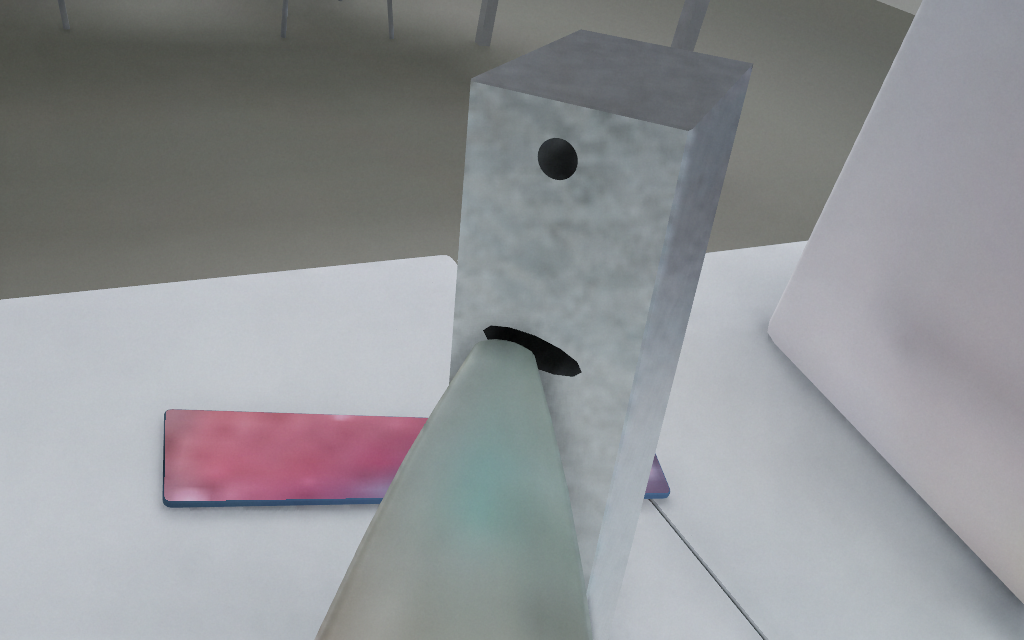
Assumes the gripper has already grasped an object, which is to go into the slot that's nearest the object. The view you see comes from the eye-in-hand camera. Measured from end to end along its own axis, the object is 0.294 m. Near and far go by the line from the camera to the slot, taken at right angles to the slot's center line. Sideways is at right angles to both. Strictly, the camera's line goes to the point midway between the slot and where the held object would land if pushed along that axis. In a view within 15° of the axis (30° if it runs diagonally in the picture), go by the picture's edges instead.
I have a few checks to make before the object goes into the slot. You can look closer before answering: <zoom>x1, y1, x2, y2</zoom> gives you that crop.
<zoom>200, 130, 710, 640</zoom>
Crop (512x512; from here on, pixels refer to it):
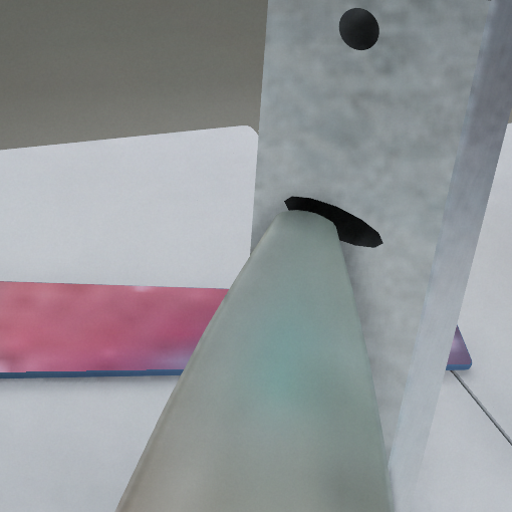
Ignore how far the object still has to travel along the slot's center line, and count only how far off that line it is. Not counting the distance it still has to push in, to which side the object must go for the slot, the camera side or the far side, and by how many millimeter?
To the far side, 1 mm.
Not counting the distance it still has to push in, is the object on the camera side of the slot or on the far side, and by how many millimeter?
On the camera side, 1 mm.
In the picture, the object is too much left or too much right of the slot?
Too much left
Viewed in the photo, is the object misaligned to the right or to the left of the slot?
Left
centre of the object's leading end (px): (306, 216)
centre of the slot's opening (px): (332, 221)
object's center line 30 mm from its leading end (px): (277, 408)
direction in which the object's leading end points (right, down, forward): [0.08, -0.51, 0.85]
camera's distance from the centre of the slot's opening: 9.7 cm
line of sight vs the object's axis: 33 degrees
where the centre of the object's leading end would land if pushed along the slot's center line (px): (319, 202)
